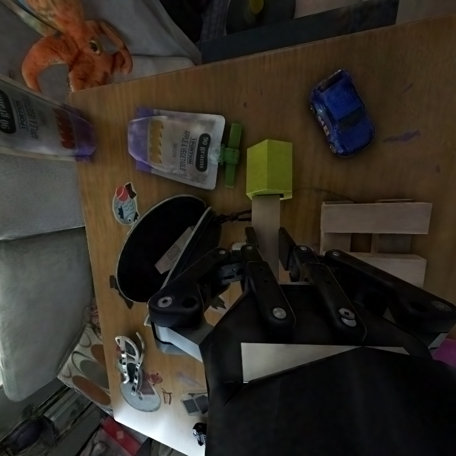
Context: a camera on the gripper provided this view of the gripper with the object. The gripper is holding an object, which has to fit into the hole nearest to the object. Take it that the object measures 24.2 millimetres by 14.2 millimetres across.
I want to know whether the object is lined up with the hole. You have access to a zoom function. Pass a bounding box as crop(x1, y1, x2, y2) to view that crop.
crop(220, 190, 330, 300)
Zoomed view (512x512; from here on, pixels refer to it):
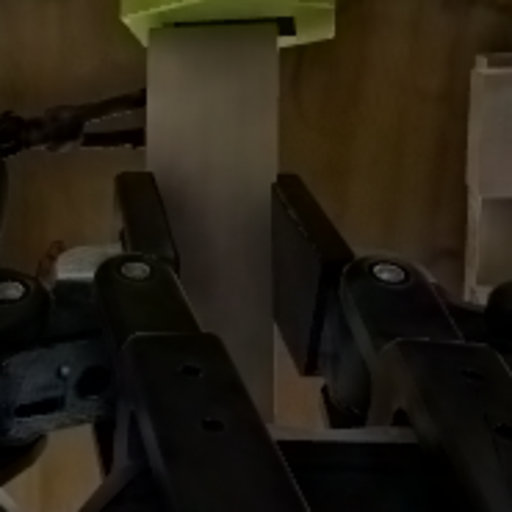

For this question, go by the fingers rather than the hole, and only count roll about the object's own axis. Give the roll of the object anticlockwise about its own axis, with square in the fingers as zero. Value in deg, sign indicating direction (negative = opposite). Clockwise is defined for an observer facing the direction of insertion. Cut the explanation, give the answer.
16

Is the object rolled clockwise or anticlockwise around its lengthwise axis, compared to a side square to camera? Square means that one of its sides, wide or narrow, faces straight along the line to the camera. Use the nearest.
anticlockwise

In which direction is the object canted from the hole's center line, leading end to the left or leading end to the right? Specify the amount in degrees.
0 degrees

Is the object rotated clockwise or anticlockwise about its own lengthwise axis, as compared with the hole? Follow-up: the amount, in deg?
clockwise, 2 degrees
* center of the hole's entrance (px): x=229, y=29
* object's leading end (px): x=214, y=33
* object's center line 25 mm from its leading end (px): x=212, y=159
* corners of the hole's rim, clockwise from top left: x=160, y=22, x=294, y=15, x=296, y=35, x=173, y=41
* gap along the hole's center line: 1 mm
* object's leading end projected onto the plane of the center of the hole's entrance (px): x=214, y=26
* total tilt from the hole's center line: 1 degree
